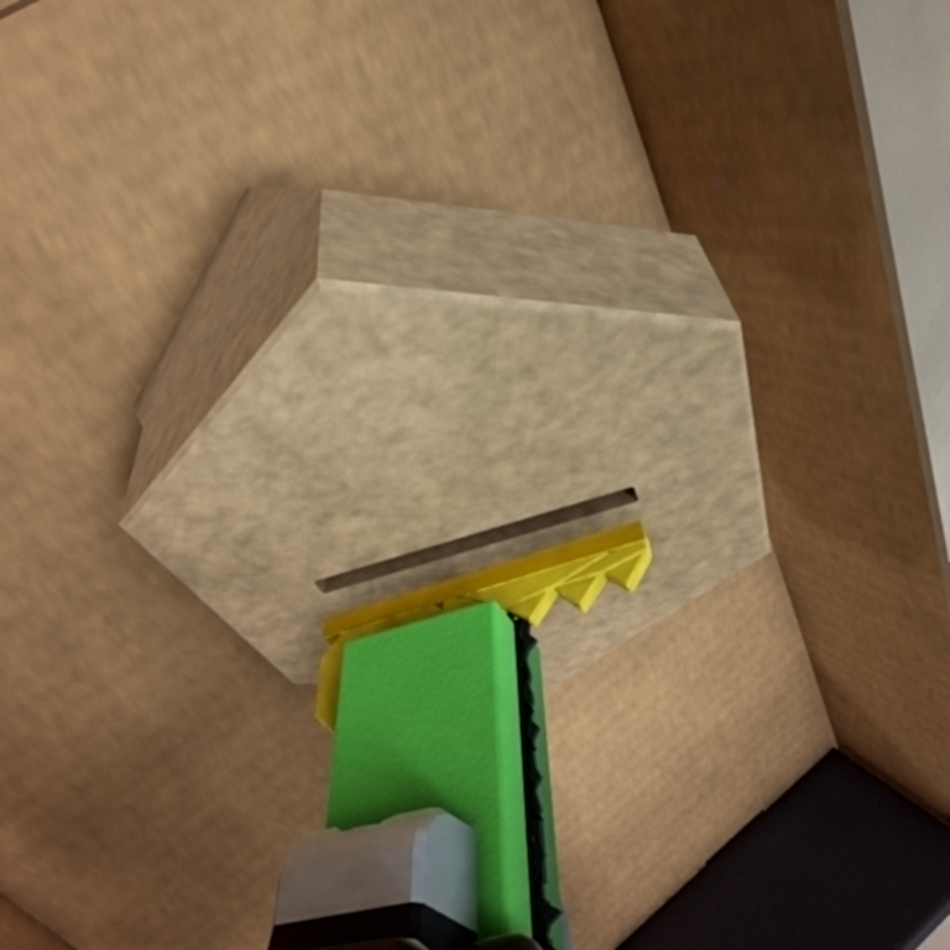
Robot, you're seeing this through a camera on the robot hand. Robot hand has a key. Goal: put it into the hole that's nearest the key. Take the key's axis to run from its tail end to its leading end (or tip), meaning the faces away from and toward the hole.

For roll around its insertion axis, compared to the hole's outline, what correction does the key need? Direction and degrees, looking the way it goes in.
Clockwise 6.4°
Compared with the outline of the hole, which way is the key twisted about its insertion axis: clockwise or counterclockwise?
It's twisted counterclockwise.
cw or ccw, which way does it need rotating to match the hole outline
cw
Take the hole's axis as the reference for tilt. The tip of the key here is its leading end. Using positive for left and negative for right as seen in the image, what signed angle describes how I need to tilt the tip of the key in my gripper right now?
3.8°
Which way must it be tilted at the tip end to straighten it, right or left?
left
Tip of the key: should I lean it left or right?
Left.
